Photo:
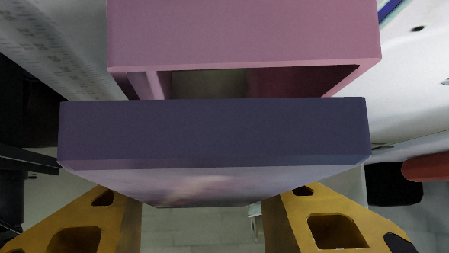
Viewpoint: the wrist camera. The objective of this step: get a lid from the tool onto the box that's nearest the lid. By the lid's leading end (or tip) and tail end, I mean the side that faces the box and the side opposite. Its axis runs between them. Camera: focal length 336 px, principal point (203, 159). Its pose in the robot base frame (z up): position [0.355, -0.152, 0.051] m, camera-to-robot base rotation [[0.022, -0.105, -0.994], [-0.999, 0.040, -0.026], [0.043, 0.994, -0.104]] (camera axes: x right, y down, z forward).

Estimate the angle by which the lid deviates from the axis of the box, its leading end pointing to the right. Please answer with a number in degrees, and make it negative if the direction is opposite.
+0.9

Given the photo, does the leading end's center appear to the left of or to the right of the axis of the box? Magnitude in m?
0.0043 m left

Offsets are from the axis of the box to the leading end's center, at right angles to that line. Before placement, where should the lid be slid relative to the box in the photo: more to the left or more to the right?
It should be slid more to the right.

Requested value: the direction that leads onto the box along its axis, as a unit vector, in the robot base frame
[0.00, 0.00, -1.00]

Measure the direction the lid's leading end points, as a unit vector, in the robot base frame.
[-0.08, -0.02, -1.00]

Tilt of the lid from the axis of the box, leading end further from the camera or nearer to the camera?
Further

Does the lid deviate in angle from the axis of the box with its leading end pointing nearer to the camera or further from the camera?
Further

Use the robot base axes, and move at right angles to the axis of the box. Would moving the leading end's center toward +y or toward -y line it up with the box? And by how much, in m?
0.0042 m -y

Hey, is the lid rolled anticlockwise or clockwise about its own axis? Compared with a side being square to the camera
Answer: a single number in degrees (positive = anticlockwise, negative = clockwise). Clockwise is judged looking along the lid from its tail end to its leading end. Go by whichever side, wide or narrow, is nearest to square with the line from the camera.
-1.7

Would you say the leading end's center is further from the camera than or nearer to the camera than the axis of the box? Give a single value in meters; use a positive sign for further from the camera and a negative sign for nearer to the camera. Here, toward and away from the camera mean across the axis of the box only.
+0.0020

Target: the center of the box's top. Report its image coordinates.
(219, 134)

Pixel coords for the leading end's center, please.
(204, 167)

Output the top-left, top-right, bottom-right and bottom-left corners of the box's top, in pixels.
(100, 65), (390, 56), (253, 153), (168, 157)

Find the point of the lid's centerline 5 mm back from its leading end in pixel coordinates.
(204, 186)

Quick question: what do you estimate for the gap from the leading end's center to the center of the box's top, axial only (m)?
0.0082

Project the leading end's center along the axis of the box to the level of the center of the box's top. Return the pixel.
(202, 136)

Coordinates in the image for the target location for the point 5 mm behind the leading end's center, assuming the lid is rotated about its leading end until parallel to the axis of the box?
(204, 186)
